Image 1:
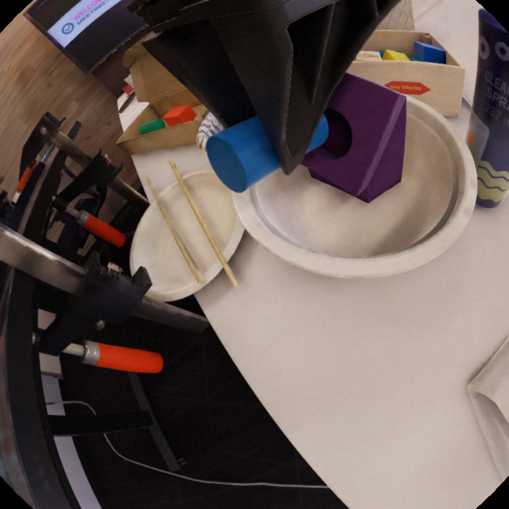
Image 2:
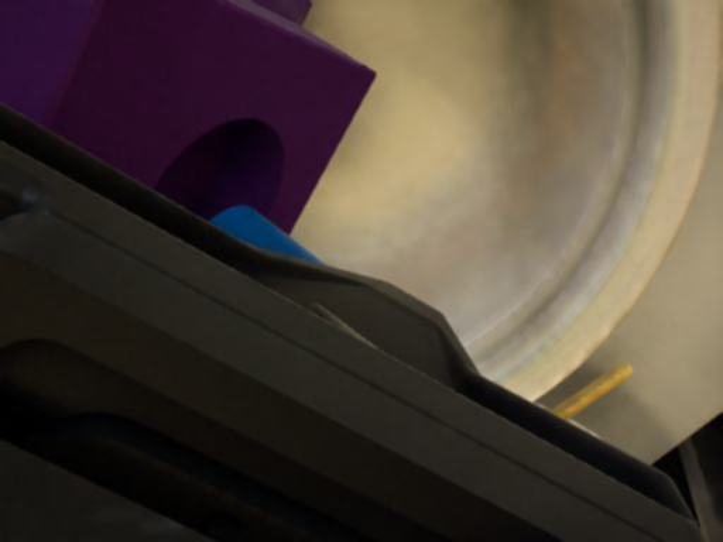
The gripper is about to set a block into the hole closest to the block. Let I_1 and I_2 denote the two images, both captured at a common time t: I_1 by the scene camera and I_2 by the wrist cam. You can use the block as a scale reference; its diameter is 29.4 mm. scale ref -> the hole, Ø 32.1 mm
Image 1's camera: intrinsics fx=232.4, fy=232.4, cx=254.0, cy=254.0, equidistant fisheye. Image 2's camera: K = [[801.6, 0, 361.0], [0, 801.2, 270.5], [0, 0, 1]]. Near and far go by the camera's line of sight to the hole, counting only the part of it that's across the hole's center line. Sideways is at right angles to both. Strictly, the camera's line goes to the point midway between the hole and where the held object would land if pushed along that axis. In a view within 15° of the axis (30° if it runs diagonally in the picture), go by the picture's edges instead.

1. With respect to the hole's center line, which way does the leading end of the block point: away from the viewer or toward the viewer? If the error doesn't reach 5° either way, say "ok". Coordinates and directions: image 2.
toward
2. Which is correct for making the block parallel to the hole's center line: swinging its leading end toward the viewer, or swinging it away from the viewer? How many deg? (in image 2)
13° away
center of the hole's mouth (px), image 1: [326, 134]
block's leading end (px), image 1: [307, 123]
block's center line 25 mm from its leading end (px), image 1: [277, 137]
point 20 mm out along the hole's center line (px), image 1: [308, 139]
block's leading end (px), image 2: [195, 276]
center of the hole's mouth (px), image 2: [215, 205]
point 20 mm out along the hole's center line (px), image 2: [301, 271]
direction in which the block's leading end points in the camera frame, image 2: [-0.79, -0.60, 0.17]
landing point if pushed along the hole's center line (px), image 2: [174, 260]
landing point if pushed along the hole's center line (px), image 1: [312, 122]
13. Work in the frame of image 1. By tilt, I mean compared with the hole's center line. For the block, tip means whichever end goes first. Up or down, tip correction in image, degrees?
Down 7°
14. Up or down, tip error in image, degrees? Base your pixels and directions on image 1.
Up 7°
